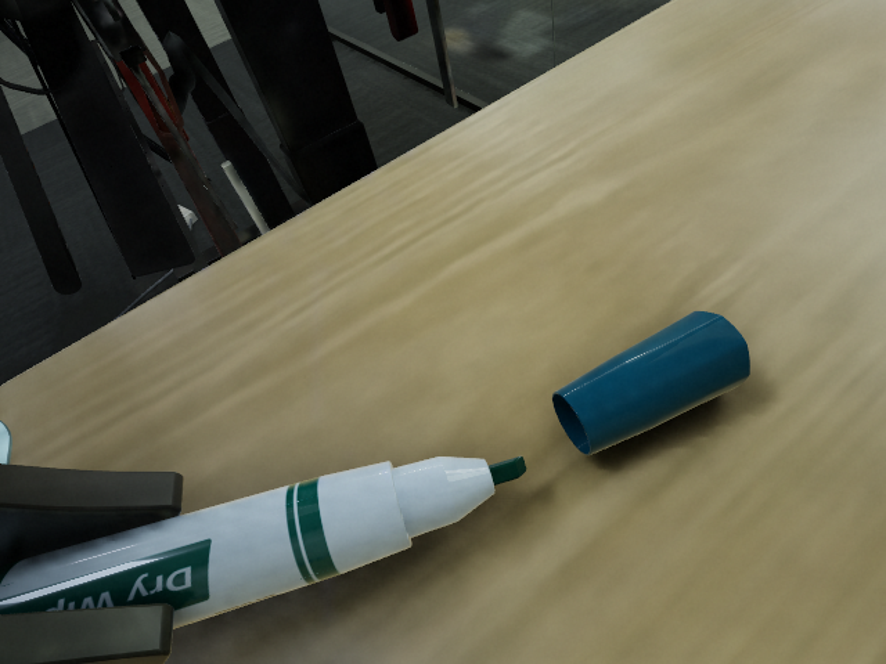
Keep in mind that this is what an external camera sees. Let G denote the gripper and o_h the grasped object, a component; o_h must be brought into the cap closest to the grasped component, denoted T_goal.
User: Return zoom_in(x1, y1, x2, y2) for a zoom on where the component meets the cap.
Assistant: zoom_in(340, 260, 680, 600)
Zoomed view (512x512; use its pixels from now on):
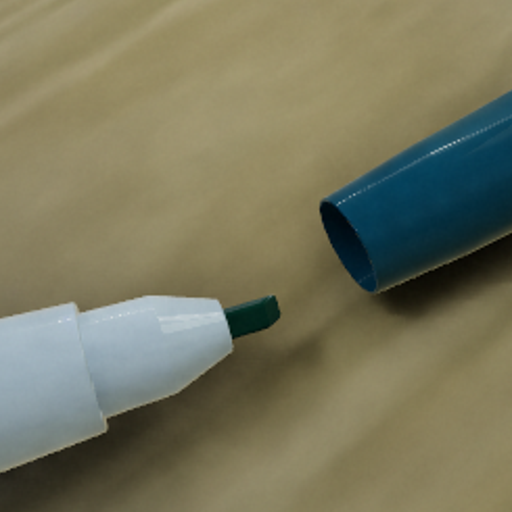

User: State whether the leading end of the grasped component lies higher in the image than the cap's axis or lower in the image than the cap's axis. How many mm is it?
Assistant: Lower, 2.8 mm

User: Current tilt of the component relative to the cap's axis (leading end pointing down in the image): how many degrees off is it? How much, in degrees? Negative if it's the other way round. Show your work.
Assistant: Leading end at (280, 306)
30 mm back along its center line: (47, 377)
If it were straight, that would be at (62, 420)
The difference has a component of 45.5 px up in the image
At about 8.56 px/mm, that's 45.5 / 8.56 = 5.3 mm
Its tail end leans asin(5.3 / 30) = 10° that way, so its leading end points down in the image
=> 10

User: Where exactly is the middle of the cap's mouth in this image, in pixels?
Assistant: (347, 246)

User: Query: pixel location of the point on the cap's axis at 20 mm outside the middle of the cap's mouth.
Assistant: (211, 316)

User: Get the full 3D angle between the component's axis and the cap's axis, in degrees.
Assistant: 10 degrees
